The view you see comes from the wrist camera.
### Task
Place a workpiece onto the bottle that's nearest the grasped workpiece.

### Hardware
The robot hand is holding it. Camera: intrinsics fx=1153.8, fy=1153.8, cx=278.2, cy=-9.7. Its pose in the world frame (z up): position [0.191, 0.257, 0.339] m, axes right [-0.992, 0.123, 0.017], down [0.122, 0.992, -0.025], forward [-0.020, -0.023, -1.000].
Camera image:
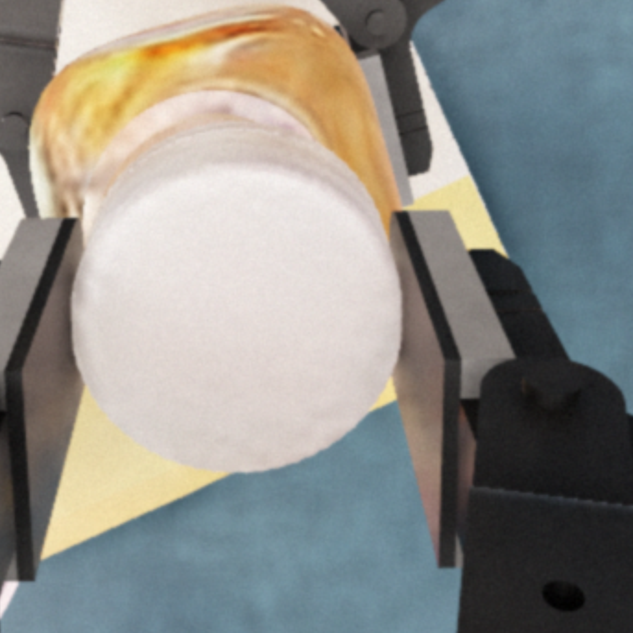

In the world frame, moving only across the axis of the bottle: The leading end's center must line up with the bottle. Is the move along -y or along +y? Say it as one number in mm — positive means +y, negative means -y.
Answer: -2.1
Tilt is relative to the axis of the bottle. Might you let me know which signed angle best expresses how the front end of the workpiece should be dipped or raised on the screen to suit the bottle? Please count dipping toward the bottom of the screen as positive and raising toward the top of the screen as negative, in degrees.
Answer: +13°
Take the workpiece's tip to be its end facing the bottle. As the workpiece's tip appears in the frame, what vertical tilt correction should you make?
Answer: Tip tilted down
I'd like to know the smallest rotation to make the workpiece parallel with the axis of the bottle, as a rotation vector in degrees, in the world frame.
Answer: [13, -1, 0]
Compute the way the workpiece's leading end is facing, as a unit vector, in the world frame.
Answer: [-0.01, -0.22, -0.97]
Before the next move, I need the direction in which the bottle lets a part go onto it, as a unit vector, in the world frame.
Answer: [0.00, 0.00, -1.00]
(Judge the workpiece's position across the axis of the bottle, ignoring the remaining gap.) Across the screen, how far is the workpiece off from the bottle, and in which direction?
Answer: 3.8 mm to the right
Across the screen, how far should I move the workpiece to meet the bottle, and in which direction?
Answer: 3.8 mm to the left
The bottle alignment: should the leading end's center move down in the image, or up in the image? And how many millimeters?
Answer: Up, 1.7 mm
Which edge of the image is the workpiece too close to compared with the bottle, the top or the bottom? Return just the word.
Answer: bottom
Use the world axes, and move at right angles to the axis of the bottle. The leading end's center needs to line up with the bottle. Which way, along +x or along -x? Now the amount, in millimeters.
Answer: +x, 3.6 mm
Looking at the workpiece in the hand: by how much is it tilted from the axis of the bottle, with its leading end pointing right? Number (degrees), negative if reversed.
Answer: -1
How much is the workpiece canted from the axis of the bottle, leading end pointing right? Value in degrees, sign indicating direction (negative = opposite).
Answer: -1
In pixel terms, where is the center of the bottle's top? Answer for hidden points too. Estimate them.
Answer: (211, 236)
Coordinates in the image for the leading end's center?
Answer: (238, 263)
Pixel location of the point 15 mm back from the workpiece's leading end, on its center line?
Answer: (237, 319)
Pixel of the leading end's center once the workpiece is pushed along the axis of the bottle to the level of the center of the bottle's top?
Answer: (239, 248)
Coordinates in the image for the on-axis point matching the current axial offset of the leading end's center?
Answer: (208, 250)
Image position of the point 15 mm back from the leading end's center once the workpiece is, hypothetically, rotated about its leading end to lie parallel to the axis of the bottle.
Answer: (235, 291)
